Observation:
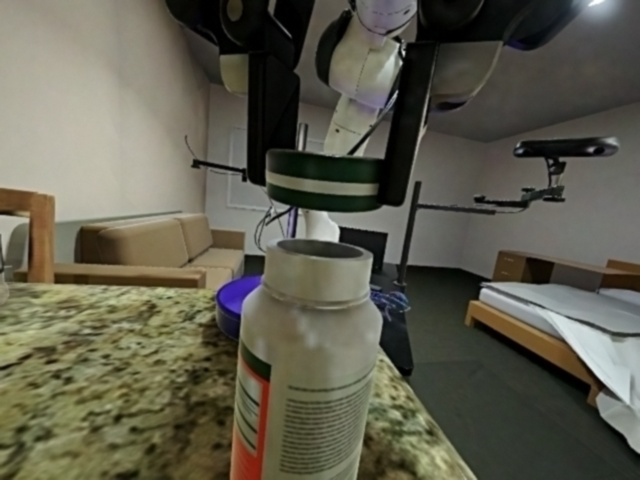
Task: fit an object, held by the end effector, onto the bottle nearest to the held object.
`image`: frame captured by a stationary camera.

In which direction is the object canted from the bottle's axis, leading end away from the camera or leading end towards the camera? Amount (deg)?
away, 14°

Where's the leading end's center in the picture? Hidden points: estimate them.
[325, 197]

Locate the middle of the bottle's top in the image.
[320, 247]

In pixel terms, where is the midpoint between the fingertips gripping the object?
[325, 196]

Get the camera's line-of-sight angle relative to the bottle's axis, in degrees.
80°

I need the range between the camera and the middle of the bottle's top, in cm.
8.0 cm

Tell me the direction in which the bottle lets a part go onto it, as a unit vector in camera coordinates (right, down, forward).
[-0.12, 0.98, 0.15]

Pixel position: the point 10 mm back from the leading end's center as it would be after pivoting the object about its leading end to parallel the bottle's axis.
[328, 167]
